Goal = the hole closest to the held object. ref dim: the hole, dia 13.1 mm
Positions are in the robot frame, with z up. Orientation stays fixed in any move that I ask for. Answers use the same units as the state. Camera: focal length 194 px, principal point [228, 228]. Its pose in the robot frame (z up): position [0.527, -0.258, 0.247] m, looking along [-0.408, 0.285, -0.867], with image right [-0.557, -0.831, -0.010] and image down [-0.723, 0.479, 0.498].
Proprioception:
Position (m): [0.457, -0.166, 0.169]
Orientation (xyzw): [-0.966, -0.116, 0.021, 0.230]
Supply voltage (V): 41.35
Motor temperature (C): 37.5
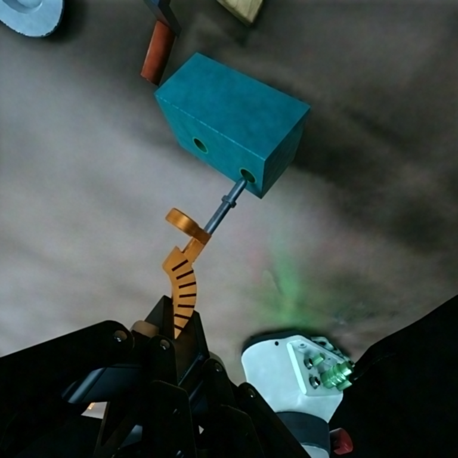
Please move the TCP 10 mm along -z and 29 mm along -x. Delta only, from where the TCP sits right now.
[-0.029, 0.000, -0.010]
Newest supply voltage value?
41.35 V
